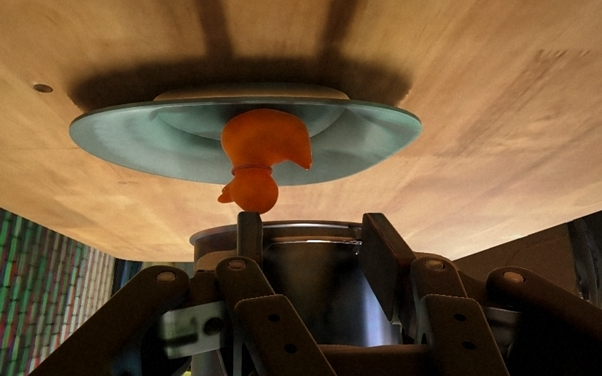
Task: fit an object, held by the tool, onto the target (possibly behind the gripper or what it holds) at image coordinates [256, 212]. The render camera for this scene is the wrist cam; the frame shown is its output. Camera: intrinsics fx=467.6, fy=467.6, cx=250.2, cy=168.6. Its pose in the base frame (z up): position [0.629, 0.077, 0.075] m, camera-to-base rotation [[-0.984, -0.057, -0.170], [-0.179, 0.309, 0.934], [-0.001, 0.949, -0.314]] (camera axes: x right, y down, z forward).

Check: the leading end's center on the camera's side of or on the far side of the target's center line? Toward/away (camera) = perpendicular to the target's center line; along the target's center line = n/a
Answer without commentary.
camera's side
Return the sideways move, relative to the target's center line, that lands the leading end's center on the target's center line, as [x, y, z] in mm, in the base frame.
[13.8, 16.6, 0.0]
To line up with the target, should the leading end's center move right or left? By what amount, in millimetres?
left, 17.2 mm
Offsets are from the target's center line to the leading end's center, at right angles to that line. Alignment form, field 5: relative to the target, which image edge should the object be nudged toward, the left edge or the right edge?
Left edge
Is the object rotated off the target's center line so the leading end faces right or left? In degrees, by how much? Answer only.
0°
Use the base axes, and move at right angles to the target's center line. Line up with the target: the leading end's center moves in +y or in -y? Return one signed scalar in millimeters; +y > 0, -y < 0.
16.6
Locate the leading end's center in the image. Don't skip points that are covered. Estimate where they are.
(291, 239)
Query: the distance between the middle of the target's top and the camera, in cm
23.9 cm
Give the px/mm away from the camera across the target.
0.4
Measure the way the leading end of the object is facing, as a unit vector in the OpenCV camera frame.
[-0.01, -0.95, 0.30]
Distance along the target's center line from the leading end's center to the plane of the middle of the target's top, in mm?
16.1 mm
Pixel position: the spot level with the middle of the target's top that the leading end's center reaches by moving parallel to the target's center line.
(290, 205)
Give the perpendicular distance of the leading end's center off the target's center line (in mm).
21.6 mm
